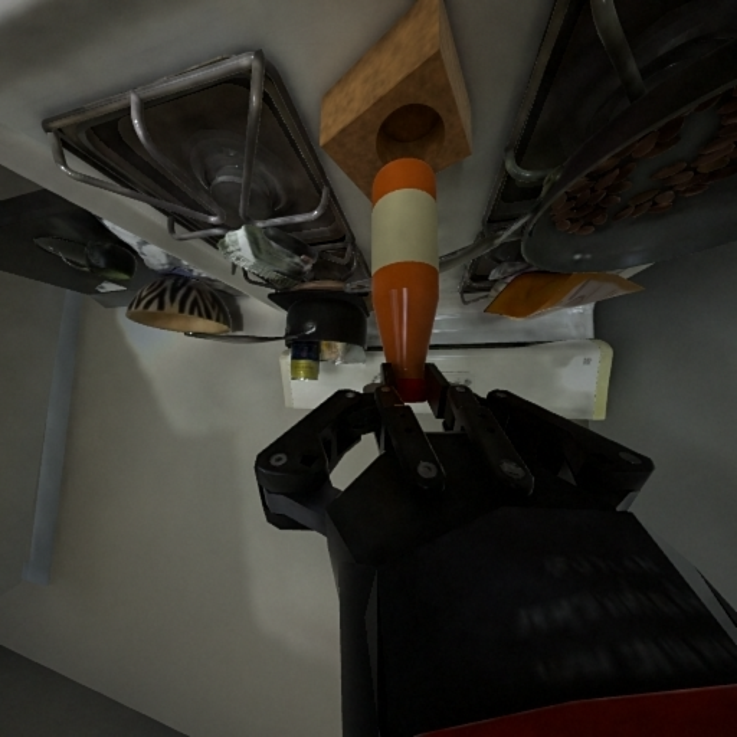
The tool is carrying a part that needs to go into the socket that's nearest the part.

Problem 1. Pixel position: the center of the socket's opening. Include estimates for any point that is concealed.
[409, 143]

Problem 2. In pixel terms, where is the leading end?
[403, 184]

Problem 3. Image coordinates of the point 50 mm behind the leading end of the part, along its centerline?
[404, 246]

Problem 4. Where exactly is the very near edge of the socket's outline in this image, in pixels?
[410, 103]

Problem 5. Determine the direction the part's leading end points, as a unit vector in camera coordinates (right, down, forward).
[0.00, -1.00, 0.10]

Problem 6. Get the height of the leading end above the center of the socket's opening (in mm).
23.7 mm

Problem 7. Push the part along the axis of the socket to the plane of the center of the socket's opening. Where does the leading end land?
[403, 156]

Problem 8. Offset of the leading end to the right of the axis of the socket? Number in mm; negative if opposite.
-4.6

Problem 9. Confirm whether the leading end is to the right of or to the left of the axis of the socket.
left

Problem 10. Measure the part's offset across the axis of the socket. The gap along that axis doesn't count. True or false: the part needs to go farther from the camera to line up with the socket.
False

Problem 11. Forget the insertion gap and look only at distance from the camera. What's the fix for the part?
Move it toward the camera.

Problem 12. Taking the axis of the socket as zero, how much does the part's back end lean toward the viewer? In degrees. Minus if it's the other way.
+1

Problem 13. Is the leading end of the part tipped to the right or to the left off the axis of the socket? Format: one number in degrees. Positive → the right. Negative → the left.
-1
